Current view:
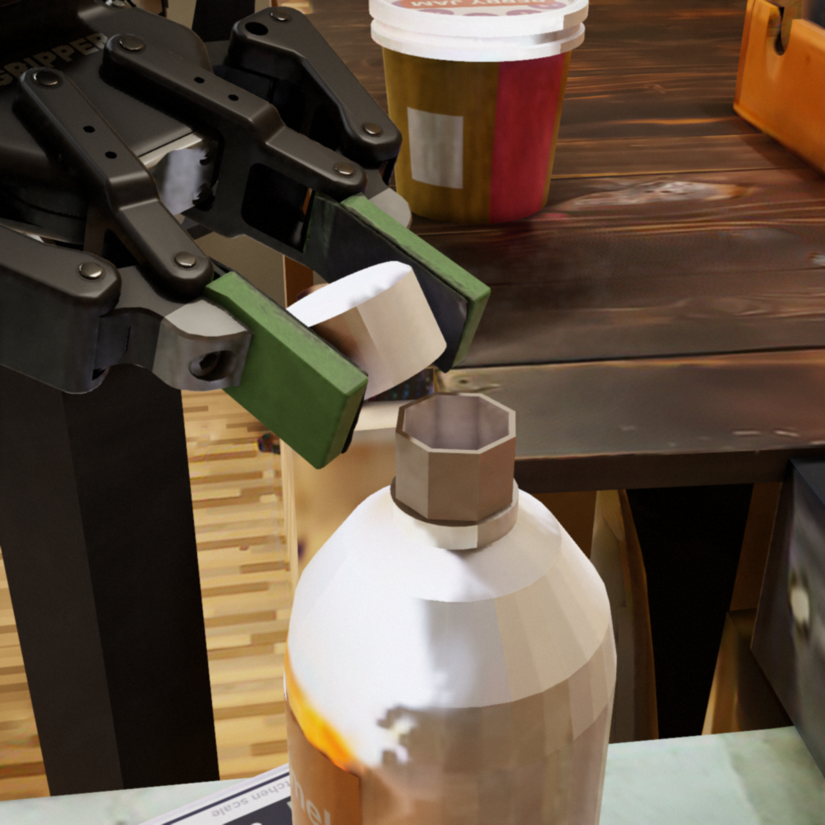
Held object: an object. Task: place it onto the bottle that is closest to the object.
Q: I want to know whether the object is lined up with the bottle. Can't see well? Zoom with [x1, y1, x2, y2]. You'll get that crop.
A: [110, 230, 510, 630]
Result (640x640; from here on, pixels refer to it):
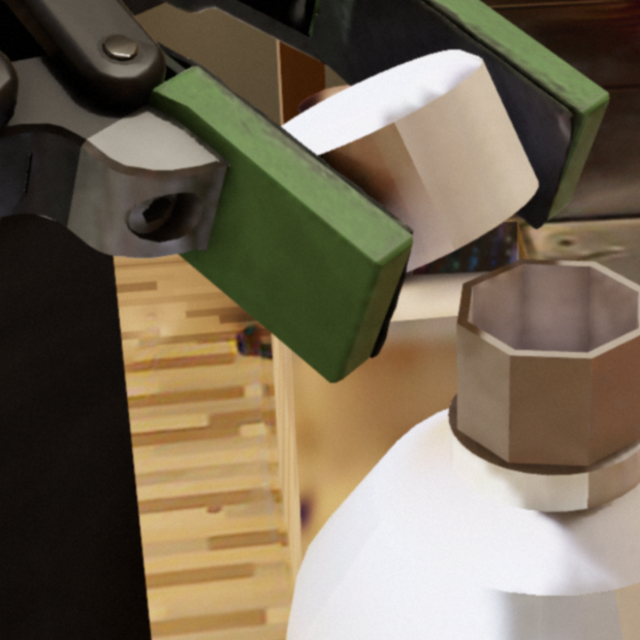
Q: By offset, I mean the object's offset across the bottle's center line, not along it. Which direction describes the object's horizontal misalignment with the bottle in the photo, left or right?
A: Left
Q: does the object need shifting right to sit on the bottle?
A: yes
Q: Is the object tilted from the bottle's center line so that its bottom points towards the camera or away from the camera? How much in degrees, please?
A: towards, 14°
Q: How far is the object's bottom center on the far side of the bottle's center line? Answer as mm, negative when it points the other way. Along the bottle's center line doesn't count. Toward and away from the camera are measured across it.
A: 5.3
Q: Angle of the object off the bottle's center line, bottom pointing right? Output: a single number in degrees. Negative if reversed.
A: 25
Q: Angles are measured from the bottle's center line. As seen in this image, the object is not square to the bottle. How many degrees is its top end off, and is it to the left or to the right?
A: 25 degrees, to the left
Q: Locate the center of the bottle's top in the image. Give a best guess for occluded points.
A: (554, 306)
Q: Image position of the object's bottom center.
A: (427, 232)
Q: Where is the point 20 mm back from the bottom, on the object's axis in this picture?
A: (364, 100)
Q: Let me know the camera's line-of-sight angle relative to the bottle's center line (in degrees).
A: 59°
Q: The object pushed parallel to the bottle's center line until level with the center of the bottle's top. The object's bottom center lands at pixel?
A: (428, 286)
